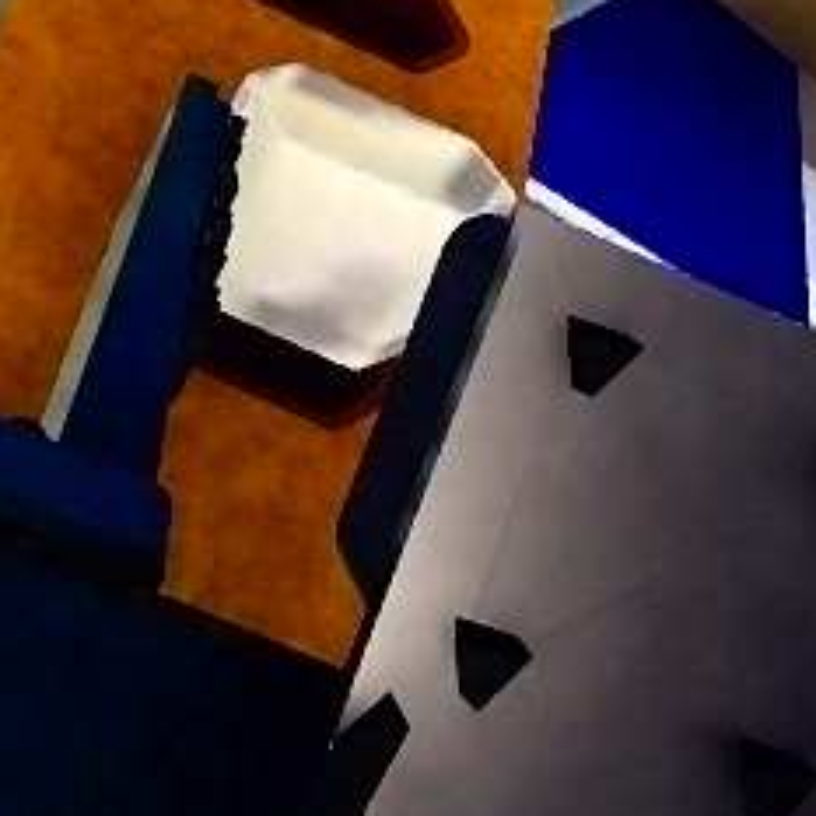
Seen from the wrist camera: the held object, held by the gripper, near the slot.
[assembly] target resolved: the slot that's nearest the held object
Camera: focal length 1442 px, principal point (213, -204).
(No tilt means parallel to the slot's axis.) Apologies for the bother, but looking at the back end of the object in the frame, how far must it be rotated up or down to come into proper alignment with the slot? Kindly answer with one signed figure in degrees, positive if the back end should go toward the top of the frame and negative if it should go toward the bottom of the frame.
-15°
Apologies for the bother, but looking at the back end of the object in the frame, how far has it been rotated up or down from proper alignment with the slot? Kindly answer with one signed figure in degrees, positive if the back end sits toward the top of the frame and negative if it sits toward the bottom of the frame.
+15°
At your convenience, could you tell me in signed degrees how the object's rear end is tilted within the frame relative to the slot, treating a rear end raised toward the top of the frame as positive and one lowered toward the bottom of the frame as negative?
+15°
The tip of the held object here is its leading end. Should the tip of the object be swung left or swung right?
It should be swung right.
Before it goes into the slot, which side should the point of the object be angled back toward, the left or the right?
It should be angled back toward the right.
